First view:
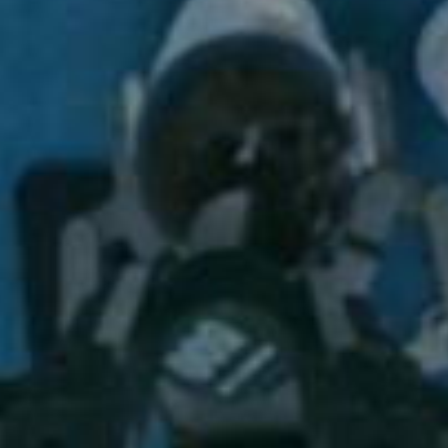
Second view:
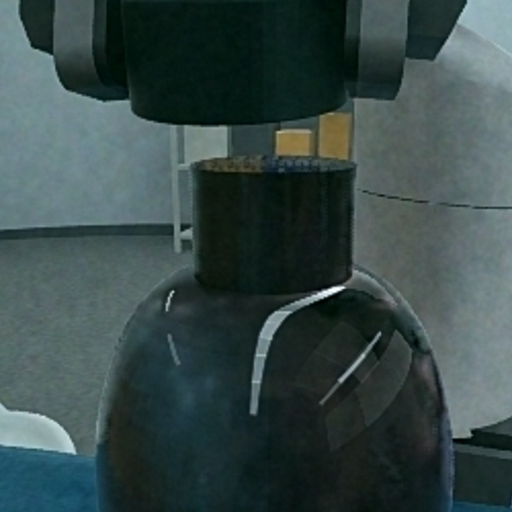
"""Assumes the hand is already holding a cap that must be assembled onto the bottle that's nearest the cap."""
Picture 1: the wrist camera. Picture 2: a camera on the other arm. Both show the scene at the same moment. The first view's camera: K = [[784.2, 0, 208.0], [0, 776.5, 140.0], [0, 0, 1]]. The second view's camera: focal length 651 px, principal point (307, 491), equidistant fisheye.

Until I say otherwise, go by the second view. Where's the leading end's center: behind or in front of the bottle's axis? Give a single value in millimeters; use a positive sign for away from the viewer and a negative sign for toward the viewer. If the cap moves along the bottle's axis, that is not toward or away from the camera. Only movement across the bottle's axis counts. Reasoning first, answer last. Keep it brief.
The second view: leading end at (239, 97), bottle at (273, 161)
The first view: leading end at (227, 298), bottle at (246, 242)
Let g be the gap along the axis, d the offset away from the second view's camera, and s the offset to the right in the second view
s ≈ -4.6 mm
In the second view it looks 8.8 mm out along the axis: 1.0 g + 0.1 d = 8.8
In the first view it looks 11.5 mm out along the axis: 0.46 g - 0.88 d - 0.12 s = 11.5
Solving: g = 9.5 mm, d = -7.5 mm
Final answer: -7.5
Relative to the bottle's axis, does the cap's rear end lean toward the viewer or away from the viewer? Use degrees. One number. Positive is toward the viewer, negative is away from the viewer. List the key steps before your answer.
If it were straight, the cap would be seen about 90° from end-on
It's seen about 76° from end-on
Its rear end leans 90 - 76 = 14° toward the viewer, so its leading end points away from the viewer
Final answer: +14
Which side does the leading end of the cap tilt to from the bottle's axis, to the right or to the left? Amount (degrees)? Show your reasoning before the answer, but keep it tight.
Leading end at (239, 97)
10 mm back along its center line: (237, 25)
If it were straight, that would be at (239, 25)
The difference has a component of 1.7 px to the left
At about 8.02 px/mm, that's 1.7 / 8.02 = 0.2 mm
Its rear end leans asin(0.2 / 10) = 1° that way, so its leading end points to the right
Final answer: right, 1°
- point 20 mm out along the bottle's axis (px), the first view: (245, 291)
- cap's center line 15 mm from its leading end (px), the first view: (226, 355)
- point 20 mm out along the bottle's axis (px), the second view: (274, 27)
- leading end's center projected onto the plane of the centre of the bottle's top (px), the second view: (239, 167)
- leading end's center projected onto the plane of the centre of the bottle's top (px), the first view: (229, 275)
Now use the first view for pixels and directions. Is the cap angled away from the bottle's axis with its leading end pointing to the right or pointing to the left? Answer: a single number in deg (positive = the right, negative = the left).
-1
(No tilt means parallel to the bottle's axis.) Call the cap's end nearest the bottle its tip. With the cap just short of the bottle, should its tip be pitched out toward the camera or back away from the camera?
Back away from the camera
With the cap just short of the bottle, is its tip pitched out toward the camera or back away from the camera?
Out toward the camera
